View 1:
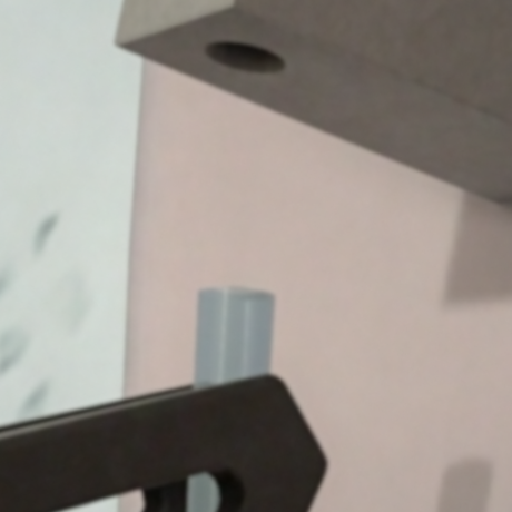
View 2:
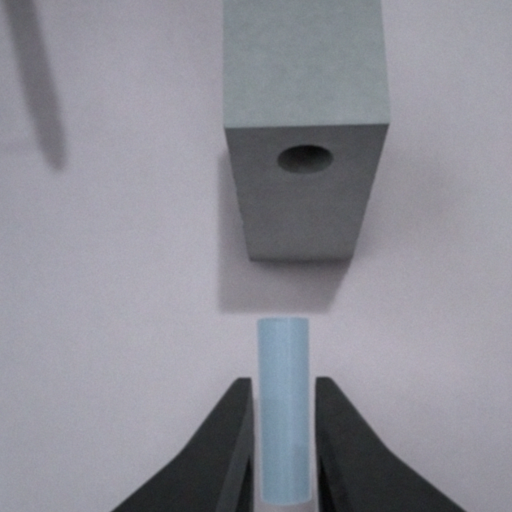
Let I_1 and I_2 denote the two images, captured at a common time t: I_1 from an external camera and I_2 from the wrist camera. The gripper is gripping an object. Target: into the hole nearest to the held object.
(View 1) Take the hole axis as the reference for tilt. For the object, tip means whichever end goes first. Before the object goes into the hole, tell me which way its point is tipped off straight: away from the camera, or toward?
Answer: Toward
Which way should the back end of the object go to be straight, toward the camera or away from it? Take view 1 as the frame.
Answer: Toward the camera, by 5.8°.
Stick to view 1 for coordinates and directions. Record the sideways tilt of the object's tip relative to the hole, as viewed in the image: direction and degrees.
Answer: Left, 8.6°
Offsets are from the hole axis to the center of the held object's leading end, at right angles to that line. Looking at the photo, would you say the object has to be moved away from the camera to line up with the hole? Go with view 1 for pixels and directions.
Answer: No
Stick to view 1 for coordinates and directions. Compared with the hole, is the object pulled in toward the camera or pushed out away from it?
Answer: Pushed out
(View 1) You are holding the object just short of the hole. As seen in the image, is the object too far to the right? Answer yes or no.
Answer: Yes
